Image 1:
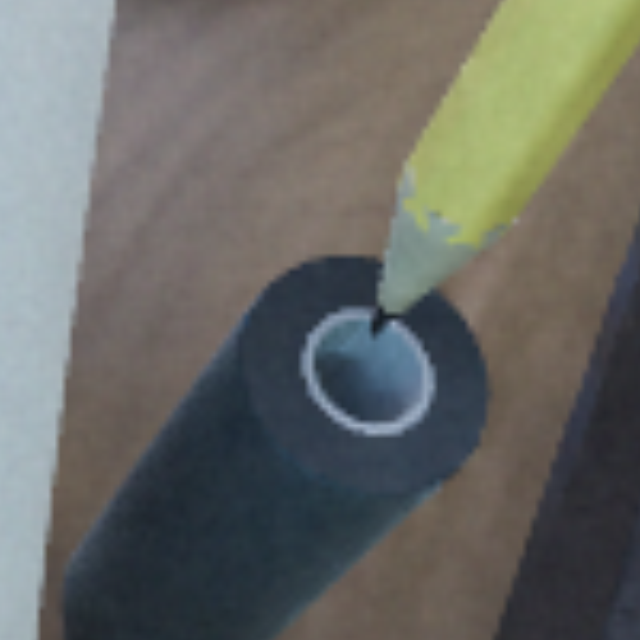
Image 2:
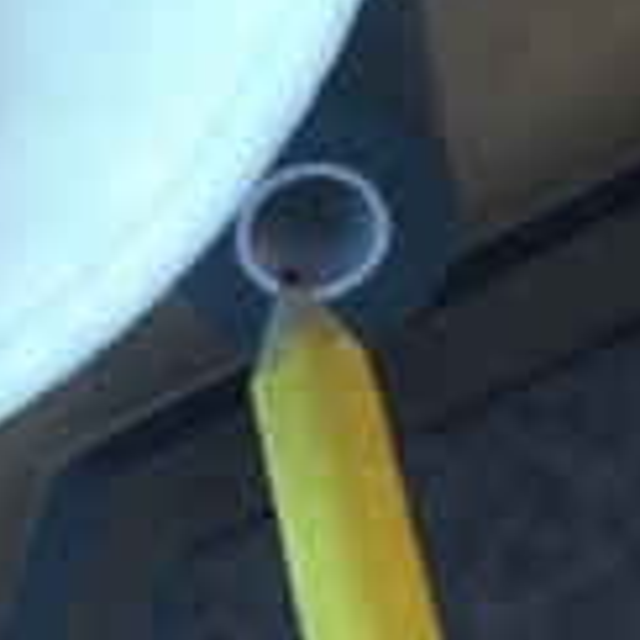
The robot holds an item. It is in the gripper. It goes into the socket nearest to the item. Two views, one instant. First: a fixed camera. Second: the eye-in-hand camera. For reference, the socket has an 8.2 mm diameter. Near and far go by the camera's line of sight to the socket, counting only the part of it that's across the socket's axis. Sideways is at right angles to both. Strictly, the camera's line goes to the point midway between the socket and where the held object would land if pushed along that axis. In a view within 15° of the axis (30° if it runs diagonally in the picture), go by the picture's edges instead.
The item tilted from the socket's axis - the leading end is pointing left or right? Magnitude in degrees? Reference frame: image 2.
3° left
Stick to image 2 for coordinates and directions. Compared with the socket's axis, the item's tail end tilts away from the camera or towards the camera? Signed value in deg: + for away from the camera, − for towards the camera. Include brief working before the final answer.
If it were straight, the item would be seen about 32° from end-on
It's seen about 26° from end-on
Its tail end leans 32 - 26 = 6° towards the camera, so its leading end points away from the camera
Final answer: -6
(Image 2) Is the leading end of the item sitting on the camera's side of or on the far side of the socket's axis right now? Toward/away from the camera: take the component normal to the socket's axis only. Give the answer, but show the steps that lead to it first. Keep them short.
Image 2: leading end at [287, 271], socket at [312, 232]
Image 1: leading end at [372, 333], socket at [368, 371]
Let g be the gap along the axis, d the offset away from image 2's camera, and s the offset to the right in image 2
s ≈ -1.8 mm
In image 2 it looks 2.1 mm out along the axis: 0.52 g + 0.85 d = 2.1
In image 1 it looks -1.5 mm across the axis (right is positive): 1.0 d - 0.01 s = -1.5
Solving: g = 6.5 mm, d = -1.5 mm
Final answer: camera's side
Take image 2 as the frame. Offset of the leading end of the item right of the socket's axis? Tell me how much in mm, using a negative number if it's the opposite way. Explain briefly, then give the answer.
Leading end at [287, 271], socket at [312, 232]
Gap along the axis ≈ 6.5 mm
Pushed straight in, it lands at [281, 215]
Its miss has a component of 29.2 px left
Scale that way ≈ 16.03 px/mm
Offset = 29.2 / 16.03 = 1.8 mm
Final answer: -1.8
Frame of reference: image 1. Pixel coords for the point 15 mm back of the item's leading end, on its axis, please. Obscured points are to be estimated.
[452, 205]
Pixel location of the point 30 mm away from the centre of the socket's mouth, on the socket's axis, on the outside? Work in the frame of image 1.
[564, 162]
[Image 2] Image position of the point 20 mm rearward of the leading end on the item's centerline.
[321, 417]
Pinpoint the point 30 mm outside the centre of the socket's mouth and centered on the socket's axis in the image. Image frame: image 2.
[344, 504]
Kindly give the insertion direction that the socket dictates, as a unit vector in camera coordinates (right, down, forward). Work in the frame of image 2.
[0.04, -0.69, 0.72]
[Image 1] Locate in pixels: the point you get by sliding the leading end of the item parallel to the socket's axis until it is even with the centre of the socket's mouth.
[337, 373]
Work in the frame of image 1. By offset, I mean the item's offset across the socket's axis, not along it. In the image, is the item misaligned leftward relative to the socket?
Yes
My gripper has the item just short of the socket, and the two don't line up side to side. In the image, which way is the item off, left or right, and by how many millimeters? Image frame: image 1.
Left, 1.6 mm
